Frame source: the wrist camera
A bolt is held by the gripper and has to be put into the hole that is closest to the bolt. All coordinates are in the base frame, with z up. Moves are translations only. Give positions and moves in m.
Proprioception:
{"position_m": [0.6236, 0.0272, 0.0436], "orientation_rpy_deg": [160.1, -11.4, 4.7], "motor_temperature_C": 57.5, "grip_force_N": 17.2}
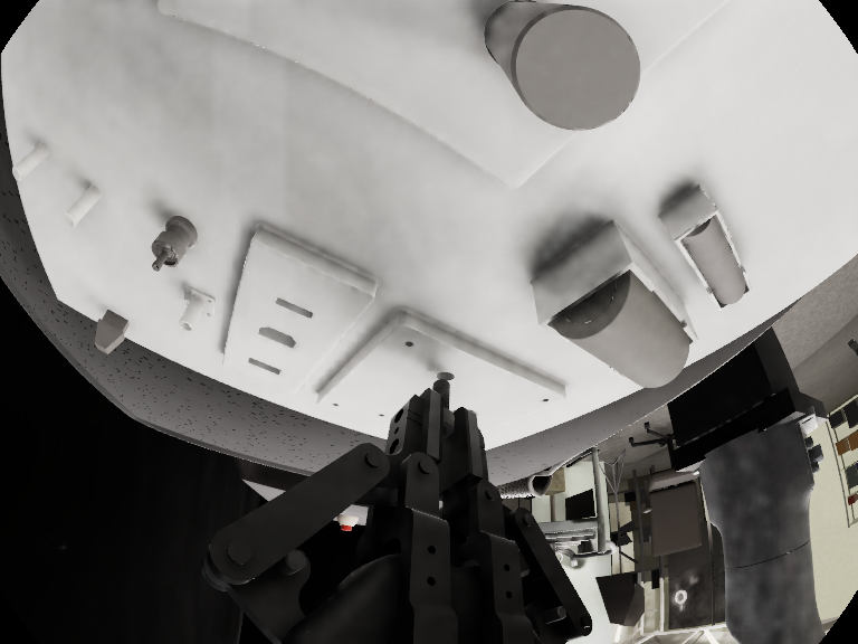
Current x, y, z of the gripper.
[0.6236, 0.0272, 0.0436]
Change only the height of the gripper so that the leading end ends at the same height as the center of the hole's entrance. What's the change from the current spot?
[0.0000, 0.0000, -0.0061]
